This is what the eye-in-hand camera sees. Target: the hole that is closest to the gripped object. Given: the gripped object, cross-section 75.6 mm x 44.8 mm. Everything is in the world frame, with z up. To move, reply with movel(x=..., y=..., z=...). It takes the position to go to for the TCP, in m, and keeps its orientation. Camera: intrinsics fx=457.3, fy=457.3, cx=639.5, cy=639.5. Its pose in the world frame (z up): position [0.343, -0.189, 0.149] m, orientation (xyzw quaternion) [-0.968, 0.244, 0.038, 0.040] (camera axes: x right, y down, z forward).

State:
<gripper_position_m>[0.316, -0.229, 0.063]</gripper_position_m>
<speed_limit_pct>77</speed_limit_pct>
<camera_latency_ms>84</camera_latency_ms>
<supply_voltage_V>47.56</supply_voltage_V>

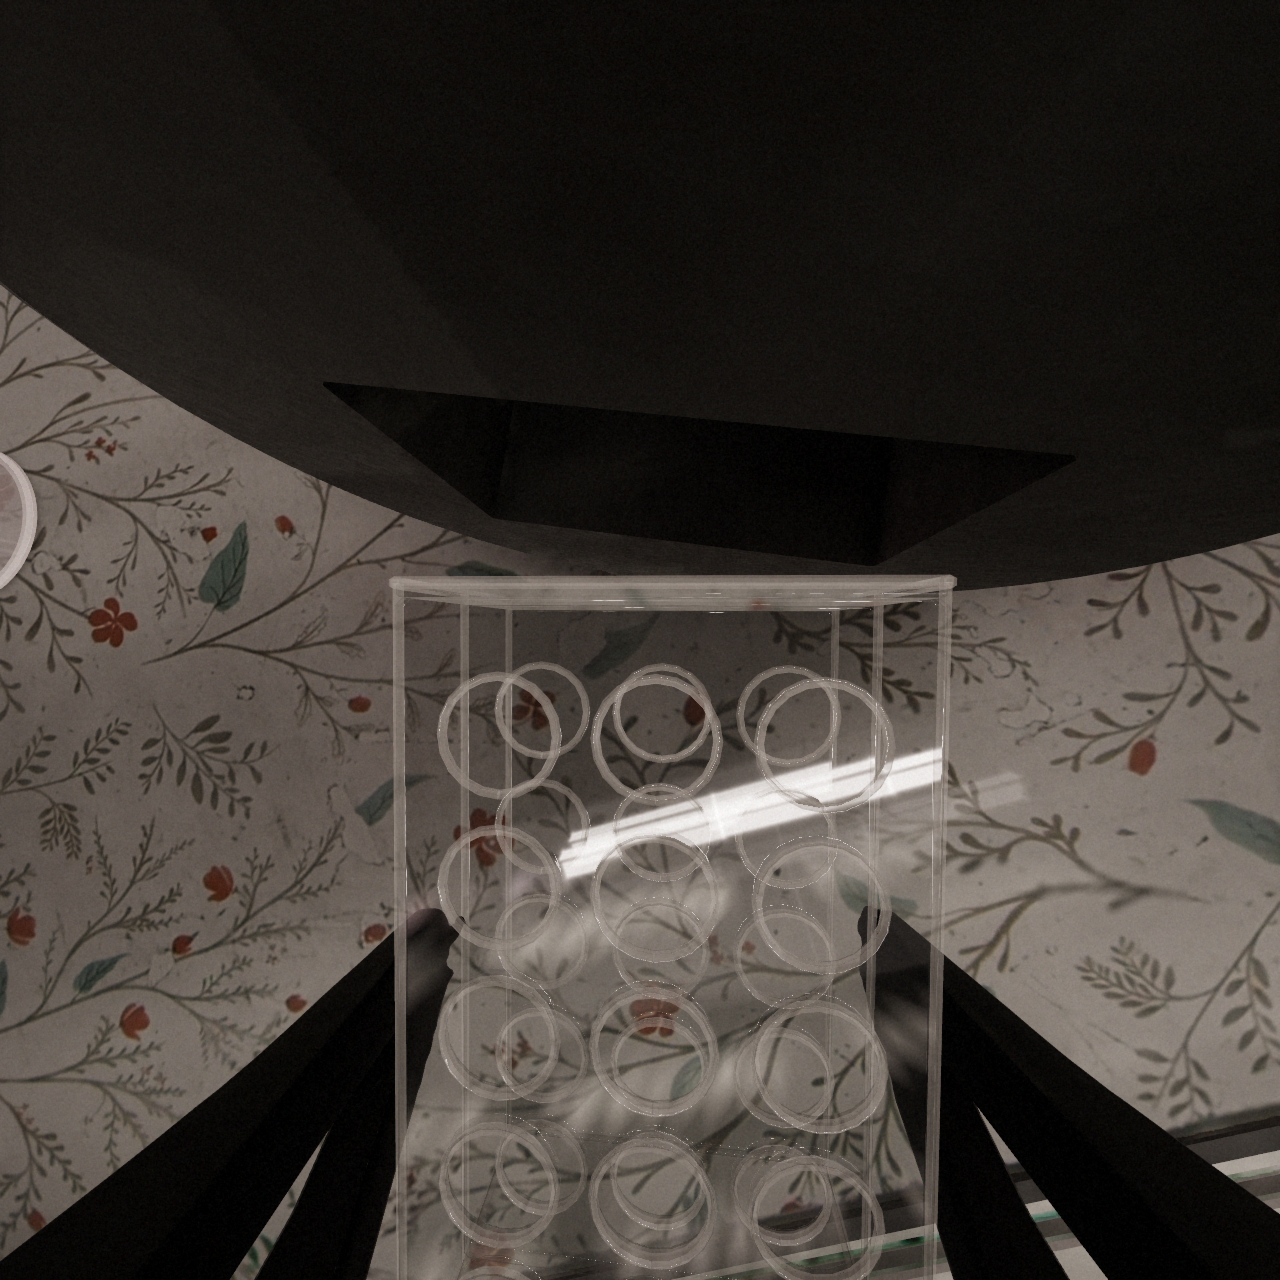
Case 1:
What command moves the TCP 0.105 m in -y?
movel(x=0.316, y=-0.334, z=0.063)
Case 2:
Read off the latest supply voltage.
47.56 V
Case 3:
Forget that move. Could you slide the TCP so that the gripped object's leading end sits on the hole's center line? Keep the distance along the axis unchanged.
movel(x=0.316, y=-0.229, z=0.077)
